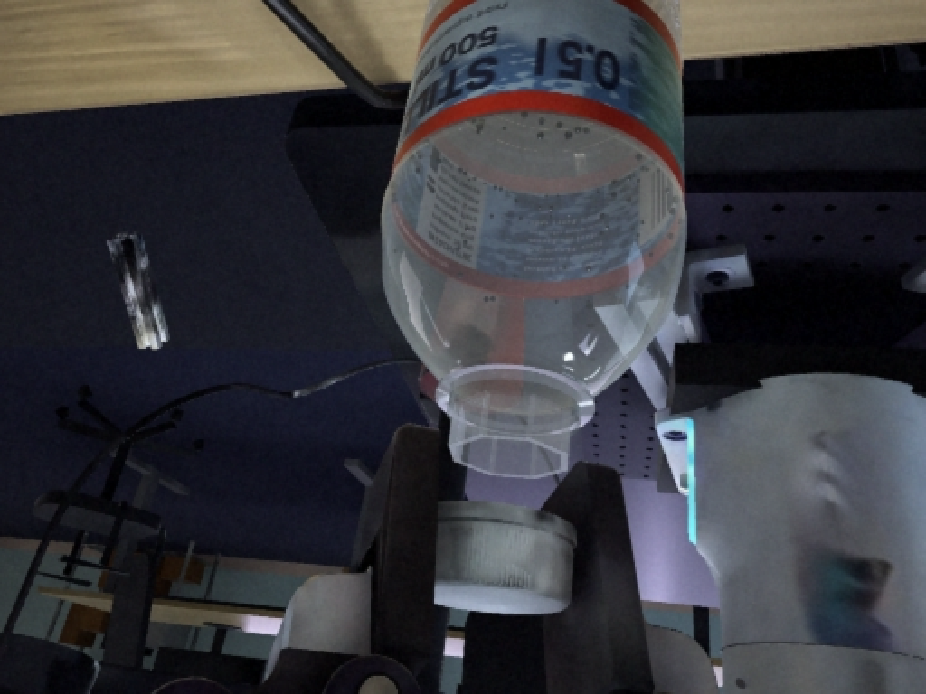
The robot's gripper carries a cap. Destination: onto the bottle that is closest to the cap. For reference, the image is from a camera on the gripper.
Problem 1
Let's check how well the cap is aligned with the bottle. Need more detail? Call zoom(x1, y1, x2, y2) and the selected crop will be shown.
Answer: zoom(300, 310, 640, 650)
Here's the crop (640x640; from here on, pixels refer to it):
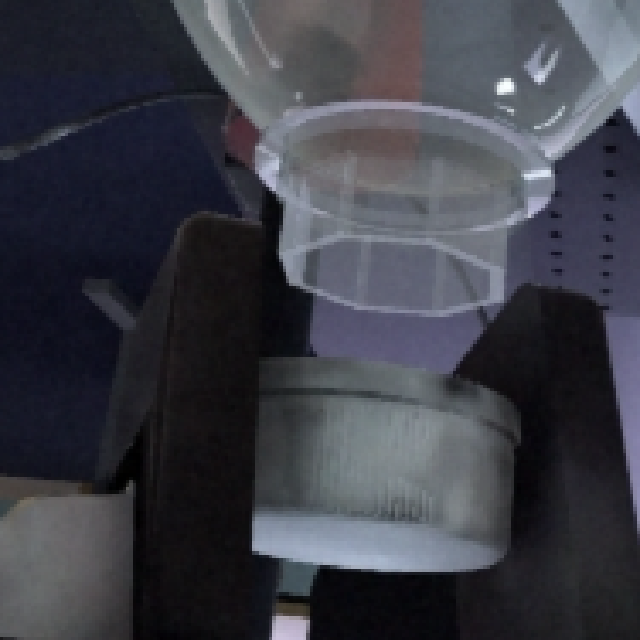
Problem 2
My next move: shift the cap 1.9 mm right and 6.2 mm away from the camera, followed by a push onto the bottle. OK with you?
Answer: Yes. It's already straight, so go ahead.
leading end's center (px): (359, 403)
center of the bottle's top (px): (392, 277)
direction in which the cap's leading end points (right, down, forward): [0.10, -0.88, 0.47]
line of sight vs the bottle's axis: 70.4°
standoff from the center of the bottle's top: 14.4 mm
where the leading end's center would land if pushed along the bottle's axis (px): (375, 253)
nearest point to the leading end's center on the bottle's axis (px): (377, 423)
